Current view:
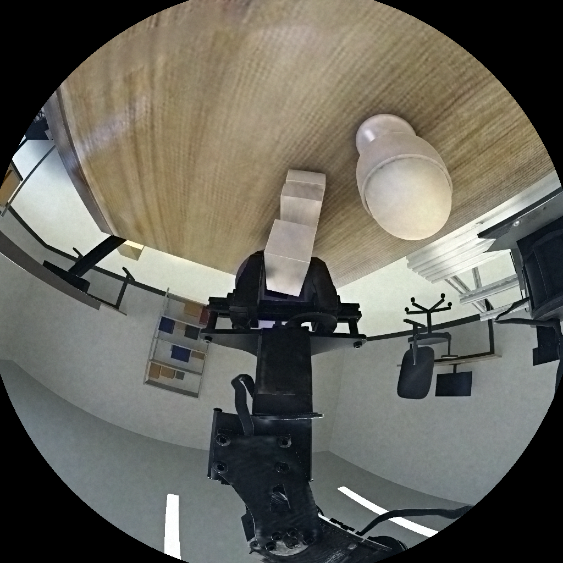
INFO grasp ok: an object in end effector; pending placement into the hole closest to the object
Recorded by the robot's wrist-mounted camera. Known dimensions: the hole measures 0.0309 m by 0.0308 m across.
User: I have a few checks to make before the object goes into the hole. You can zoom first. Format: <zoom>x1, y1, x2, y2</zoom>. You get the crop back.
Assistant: <zoom>230, 220, 330, 320</zoom>
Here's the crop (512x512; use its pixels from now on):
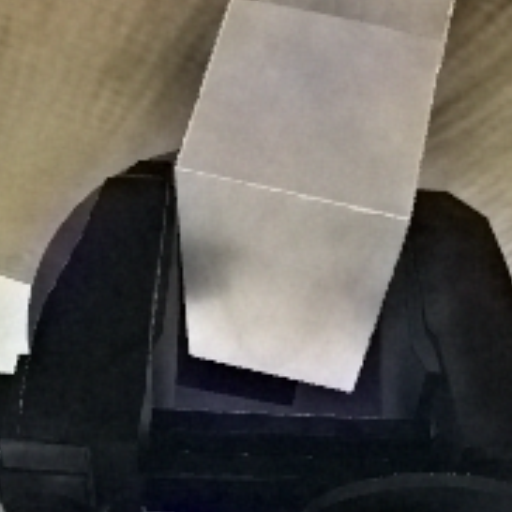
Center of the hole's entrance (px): [223, 311]
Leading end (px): [288, 300]
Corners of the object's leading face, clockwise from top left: [228, 213], [382, 248], [352, 393], [188, 355]
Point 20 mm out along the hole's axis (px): [222, 263]
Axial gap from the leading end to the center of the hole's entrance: 2.9 mm
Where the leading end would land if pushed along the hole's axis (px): [287, 307]

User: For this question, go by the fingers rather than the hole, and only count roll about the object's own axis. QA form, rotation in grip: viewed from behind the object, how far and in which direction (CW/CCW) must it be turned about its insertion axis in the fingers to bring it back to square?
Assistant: 11.0° CCW

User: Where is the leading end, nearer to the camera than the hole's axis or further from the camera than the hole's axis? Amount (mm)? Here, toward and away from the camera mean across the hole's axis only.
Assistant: Further, 1.6 mm

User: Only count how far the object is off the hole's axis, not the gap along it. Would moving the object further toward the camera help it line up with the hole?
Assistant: Yes

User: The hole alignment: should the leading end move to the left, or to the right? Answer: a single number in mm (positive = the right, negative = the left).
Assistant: -11.6

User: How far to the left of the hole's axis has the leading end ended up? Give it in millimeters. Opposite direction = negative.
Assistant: -11.6

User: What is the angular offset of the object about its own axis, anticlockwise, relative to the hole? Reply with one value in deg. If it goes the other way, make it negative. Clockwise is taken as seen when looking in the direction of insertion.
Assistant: -2.5

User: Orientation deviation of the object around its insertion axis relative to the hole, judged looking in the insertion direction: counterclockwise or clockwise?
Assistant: clockwise

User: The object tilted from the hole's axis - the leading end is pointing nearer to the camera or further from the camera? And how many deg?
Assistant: Nearer, 0.3°
